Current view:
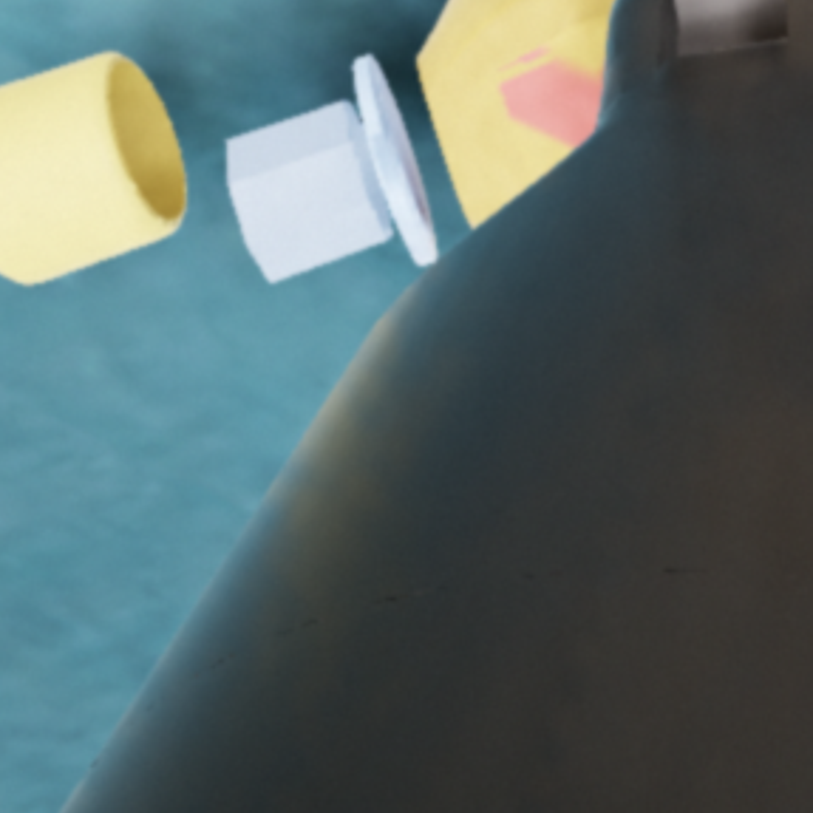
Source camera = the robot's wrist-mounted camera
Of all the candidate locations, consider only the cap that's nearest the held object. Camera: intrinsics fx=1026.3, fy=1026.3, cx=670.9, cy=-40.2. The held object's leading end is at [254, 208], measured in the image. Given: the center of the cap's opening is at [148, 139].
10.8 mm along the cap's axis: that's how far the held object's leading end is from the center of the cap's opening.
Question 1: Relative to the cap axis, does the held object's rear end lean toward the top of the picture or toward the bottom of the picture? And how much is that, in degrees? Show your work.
Leading end at [254, 208]
50 mm back along its center line: [564, 100]
If it were straight, that would be at [563, 96]
The difference has a component of 4.2 px toward the bottom of the picture
At about 6.14 px/mm, that's 4.2 / 6.14 = 0.7 mm
Its rear end leans asin(0.7 / 50) = 1° that way, so its leading end points toward the top of the picture
Answer: Down, 1 degree
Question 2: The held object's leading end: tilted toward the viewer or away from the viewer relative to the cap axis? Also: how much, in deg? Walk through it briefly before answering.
If it were straight, the held object would be seen about 76° from end-on
It's seen about 77° from end-on
Its rear end leans 77 - 76 = 1° away from the viewer, so its leading end points toward the viewer
Answer: Toward, 1 degree
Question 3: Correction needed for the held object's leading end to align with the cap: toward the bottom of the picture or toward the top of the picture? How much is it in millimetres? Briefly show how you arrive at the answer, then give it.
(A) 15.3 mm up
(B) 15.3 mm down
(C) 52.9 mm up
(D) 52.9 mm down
Leading end at [254, 208], cap at [148, 139]
Gap along the axis ≈ 10.8 mm
Pushed straight in, it lands at [182, 235]
Its miss has a component of 101.4 px toward the bottom of the picture
Scale that way ≈ 6.62 px/mm
Offset = 101.4 / 6.62 = 15.3 mm
Answer: A
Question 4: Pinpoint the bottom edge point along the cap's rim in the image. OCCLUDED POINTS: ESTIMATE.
[174, 220]
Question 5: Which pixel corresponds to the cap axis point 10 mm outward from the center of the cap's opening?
[215, 116]
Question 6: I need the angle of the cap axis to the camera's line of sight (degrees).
73 degrees
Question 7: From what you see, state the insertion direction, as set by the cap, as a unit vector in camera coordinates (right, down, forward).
[-0.93, 0.32, -0.19]
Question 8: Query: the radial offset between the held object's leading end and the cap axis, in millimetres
15.4 mm
